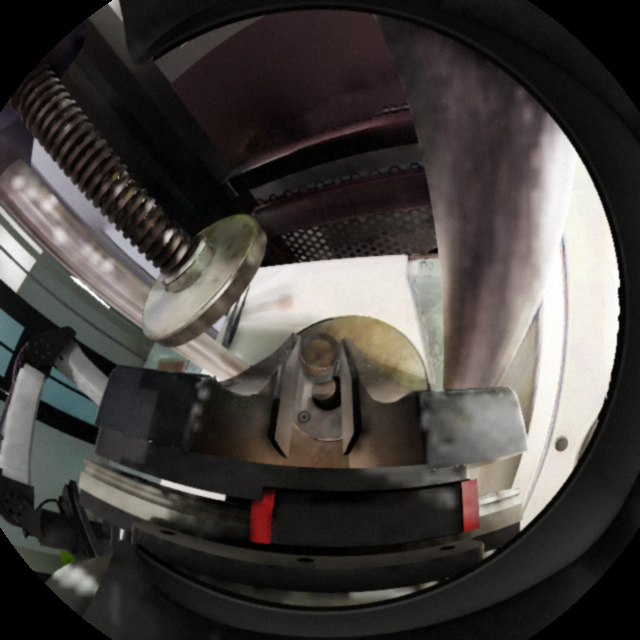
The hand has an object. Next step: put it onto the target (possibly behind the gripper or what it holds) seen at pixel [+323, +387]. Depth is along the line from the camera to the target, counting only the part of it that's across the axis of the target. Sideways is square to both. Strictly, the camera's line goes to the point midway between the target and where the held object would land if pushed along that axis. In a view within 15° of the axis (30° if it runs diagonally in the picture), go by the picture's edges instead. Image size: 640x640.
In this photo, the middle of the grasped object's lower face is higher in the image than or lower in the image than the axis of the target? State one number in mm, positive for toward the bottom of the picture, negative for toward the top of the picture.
-9.3
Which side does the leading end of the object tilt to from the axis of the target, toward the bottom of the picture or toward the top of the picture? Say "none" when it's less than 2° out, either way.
down
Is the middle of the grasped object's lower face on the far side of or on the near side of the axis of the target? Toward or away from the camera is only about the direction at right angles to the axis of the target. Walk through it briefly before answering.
Leading end at (318, 364), target at (323, 387)
Gap along the axis ≈ 28.0 mm
Pushed straight on, it lands at (335, 380)
Its miss has a component of 3.8 px to the near side
Scale that way ≈ 1.24 px/mm
Offset = 3.8 / 1.24 = 3.1 mm
Final answer: near side
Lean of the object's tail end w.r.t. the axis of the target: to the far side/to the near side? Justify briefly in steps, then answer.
Leading end at (318, 364)
10 mm back along its center line: (318, 356)
If it were straight, that would be at (311, 357)
The difference has a component of 3.9 px to the near side
At about 1.41 px/mm, that's 3.9 / 1.41 = 2.8 mm
Its tail end leans asin(2.8 / 10) = 16° that way, so its leading end points to the far side
Final answer: near side
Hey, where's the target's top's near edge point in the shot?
(332, 395)
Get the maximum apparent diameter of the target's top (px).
26 px
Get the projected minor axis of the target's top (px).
23 px
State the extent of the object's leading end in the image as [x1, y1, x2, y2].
[298, 346, 339, 382]
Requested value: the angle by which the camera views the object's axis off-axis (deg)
26°
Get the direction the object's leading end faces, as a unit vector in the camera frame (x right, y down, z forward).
[-0.02, 0.59, 0.81]
